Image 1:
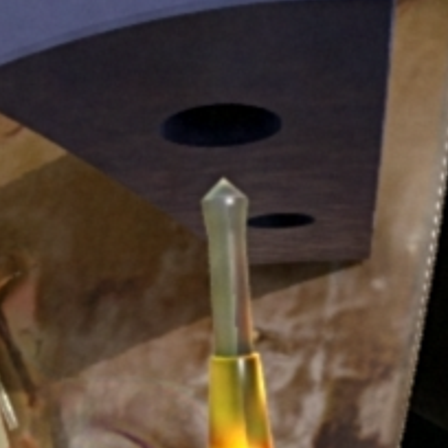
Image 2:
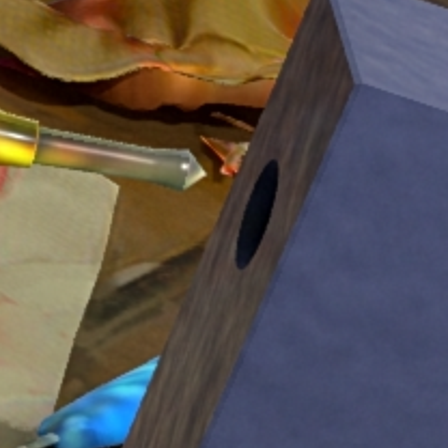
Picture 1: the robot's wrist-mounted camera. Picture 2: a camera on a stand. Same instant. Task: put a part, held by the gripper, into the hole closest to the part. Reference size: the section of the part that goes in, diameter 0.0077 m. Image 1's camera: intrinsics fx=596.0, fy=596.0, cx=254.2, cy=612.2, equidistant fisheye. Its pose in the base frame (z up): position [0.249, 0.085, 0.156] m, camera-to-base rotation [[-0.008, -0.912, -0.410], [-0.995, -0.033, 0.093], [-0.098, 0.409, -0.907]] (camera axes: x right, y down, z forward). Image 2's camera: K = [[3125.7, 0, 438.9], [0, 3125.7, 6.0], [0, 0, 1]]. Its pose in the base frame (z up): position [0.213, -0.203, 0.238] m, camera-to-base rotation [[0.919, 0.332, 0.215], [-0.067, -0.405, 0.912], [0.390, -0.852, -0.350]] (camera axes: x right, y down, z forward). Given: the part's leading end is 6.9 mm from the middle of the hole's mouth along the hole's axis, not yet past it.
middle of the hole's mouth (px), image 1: x=220, y=127
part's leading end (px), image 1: x=222, y=178
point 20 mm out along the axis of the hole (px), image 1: x=231, y=306
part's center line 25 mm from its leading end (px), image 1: x=238, y=416
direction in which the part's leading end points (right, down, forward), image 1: [-0.05, -0.84, -0.55]
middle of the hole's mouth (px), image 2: x=257, y=214
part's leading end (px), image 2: x=206, y=174
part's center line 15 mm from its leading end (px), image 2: x=66, y=150
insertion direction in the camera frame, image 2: [0.91, 0.31, 0.26]
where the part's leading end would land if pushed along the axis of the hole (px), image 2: x=266, y=194
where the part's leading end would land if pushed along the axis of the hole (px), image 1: x=219, y=117
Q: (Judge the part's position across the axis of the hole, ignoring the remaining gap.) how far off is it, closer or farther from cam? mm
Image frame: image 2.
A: closer, 1.5 mm
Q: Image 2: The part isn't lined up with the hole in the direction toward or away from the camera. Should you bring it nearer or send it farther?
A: Farther
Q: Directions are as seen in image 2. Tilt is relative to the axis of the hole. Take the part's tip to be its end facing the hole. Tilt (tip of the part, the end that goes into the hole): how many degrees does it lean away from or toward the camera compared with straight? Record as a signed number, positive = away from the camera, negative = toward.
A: -4.9°
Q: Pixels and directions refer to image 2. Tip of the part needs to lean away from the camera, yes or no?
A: Yes
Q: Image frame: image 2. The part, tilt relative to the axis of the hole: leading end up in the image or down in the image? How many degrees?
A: up, 7.8 degrees
